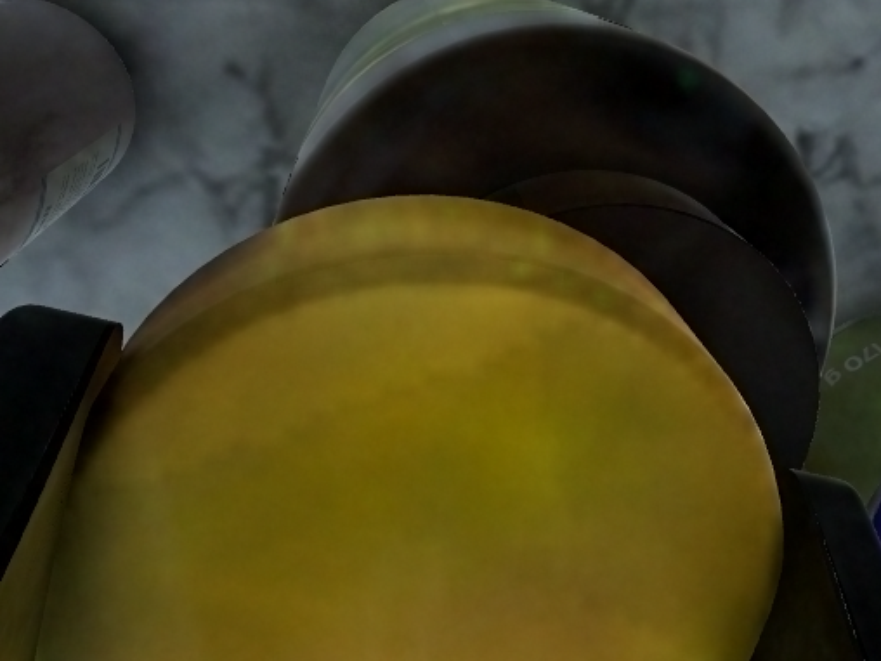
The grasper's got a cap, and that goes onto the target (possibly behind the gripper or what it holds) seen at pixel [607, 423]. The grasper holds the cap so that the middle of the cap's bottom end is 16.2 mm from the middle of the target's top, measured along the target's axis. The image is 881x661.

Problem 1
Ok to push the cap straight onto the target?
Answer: Not yet. Move the cap 19.1 mm to the right and 7.7 mm away from the viewer. Then slide it straight on.
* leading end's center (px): [421, 500]
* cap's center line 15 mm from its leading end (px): [430, 618]
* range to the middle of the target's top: 10.3 cm
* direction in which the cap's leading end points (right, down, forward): [-0.18, -0.31, 0.93]
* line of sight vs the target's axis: 31 deg
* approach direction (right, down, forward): [-0.17, -0.30, 0.94]
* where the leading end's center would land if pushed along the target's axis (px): [415, 412]
